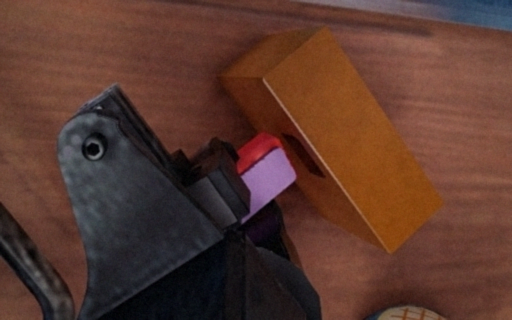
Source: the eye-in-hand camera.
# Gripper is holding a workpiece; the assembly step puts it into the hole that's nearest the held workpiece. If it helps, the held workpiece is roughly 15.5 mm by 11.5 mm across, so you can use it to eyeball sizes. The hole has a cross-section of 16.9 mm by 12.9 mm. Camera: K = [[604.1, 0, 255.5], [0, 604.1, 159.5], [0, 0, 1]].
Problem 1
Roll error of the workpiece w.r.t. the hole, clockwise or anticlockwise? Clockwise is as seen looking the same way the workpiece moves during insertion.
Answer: clockwise
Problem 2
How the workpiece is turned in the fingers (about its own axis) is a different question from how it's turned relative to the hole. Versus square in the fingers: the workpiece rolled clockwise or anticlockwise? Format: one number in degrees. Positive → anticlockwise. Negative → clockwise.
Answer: -13.9
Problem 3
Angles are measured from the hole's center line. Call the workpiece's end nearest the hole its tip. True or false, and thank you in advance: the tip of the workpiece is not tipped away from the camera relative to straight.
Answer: False
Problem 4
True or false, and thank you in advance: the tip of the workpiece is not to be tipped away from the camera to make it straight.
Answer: True
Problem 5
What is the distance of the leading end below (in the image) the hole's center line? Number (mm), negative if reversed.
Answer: -4.5
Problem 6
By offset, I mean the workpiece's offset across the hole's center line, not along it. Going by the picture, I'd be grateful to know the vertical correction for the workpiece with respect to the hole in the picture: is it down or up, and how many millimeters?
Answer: Down, 4.5 mm
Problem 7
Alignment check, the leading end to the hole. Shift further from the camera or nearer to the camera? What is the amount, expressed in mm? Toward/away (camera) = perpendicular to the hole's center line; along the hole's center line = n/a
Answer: nearer, 5.2 mm
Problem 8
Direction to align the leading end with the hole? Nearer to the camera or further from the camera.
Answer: nearer
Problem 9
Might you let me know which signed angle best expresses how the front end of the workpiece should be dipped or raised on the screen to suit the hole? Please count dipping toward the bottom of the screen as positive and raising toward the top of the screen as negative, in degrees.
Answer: -1.9°
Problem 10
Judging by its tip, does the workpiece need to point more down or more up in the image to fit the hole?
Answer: up
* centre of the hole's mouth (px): (303, 155)
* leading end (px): (282, 154)
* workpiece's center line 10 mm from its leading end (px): (258, 174)
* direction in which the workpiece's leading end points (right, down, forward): [0.76, -0.61, 0.24]
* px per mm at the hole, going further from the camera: 0.7
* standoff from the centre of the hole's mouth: 3.6 mm
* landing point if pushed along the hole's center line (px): (291, 147)
